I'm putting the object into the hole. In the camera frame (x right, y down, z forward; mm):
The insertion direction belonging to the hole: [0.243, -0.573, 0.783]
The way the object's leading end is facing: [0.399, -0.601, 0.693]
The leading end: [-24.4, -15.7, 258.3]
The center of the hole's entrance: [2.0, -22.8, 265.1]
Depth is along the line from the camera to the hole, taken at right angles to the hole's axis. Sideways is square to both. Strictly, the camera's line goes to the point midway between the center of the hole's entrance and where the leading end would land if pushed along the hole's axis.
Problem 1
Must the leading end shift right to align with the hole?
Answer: Yes

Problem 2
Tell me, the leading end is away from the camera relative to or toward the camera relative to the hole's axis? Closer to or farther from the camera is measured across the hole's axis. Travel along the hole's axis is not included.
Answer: Away

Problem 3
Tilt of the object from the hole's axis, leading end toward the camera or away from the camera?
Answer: Toward

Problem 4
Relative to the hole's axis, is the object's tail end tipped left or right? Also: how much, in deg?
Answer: Left, 7°
